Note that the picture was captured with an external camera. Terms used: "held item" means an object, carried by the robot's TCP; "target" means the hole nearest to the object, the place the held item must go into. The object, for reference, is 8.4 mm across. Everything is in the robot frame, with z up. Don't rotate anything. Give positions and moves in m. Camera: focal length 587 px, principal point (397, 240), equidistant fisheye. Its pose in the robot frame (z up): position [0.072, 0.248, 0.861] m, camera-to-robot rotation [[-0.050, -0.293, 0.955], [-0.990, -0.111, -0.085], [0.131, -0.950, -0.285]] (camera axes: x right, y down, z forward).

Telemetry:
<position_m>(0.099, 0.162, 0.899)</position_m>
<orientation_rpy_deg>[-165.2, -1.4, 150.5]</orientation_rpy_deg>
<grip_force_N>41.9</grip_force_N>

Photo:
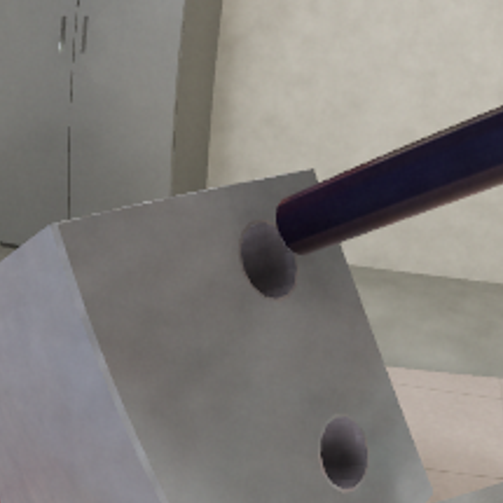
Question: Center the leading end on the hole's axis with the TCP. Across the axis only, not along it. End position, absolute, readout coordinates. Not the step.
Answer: (0.098, 0.161, 0.896)
